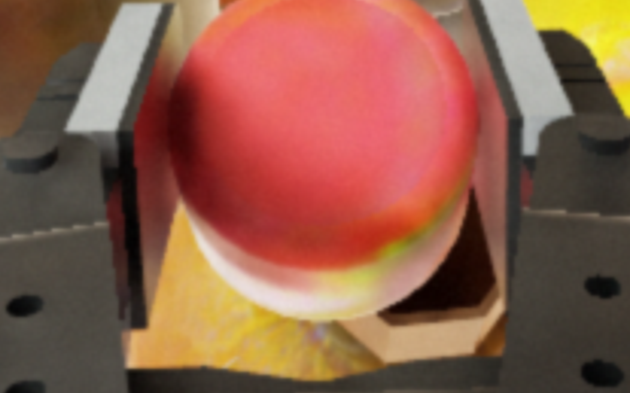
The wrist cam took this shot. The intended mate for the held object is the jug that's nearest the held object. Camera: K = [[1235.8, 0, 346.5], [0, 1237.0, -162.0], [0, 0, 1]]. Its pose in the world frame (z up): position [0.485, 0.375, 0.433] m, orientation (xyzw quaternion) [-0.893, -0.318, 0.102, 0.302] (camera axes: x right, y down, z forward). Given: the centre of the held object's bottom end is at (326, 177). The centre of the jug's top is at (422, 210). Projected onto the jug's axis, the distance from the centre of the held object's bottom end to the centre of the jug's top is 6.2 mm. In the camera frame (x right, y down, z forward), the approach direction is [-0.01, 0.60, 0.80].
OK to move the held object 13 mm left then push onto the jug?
Not yet. That move goes the wrong way. Move the held object 13 mm right. Then slide it straight on.
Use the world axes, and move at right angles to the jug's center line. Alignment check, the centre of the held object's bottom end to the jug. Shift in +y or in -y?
+y
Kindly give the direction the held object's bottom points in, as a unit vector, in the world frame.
[0.00, 0.01, -1.00]
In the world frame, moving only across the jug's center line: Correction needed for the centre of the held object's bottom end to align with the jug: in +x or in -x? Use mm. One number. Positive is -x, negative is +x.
-11
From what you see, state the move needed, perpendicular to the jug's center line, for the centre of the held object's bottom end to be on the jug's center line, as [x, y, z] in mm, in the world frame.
[10.9, 6.3, 0.0]
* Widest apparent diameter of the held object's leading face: 282 px
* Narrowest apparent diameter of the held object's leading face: 272 px
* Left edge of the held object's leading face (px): (186, 165)
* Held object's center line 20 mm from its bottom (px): (324, 110)
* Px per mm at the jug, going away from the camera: 7.5
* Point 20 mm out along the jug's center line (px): (432, 147)
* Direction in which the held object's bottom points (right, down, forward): [0.00, 0.59, 0.80]
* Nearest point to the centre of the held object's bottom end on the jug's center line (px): (425, 192)
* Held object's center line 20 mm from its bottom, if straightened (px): (325, 108)
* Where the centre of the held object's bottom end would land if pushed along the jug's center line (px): (326, 195)
